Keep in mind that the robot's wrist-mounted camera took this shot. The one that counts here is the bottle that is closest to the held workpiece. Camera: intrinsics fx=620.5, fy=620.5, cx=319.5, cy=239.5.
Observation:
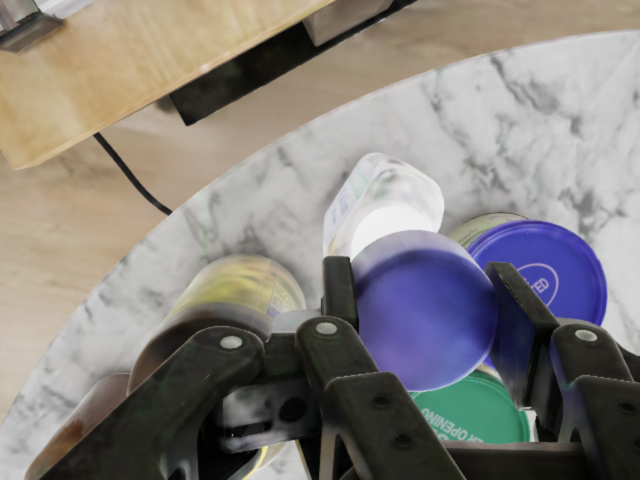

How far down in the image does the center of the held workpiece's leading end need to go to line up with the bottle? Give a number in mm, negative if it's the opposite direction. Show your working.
Leading end at [410, 297], bottle at [393, 247]
Gap along the axis ≈ 94.4 mm
Pushed straight on, it lands at [378, 231]
Its miss has a component of 16.4 px up in the image
Scale that way ≈ 2.3 px/mm
Offset = 16.4 / 2.3 = 7.1 mm
Answer: +7.1
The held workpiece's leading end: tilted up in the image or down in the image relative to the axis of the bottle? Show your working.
Leading end at [410, 297]
10 mm back along its center line: [417, 312]
If it were straight, that would be at [415, 308]
The difference has a component of 4.1 px down in the image
At about 3.68 px/mm, that's 4.1 / 3.68 = 1.1 mm
Its back end leans asin(1.1 / 10) = 6° that way, so its leading end points up in the image
Answer: up
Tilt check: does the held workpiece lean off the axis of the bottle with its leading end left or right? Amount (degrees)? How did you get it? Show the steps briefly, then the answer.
Leading end at [410, 297]
10 mm back along its center line: [417, 312]
If it were straight, that would be at [415, 308]
The difference has a component of 1.7 px right
At about 3.85 px/mm, that's 1.7 / 3.85 = 0.4 mm
Its back end leans asin(0.4 / 10) = 2° that way, so its leading end points left
Answer: 2° left
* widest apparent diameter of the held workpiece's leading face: 145 px
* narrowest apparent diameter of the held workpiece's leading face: 129 px
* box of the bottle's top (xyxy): [351, 205, 436, 288]
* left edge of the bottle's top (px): [350, 247]
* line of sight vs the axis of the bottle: 14°
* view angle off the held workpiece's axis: 26°
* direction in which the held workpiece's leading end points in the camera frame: [-0.05, -0.31, 0.95]
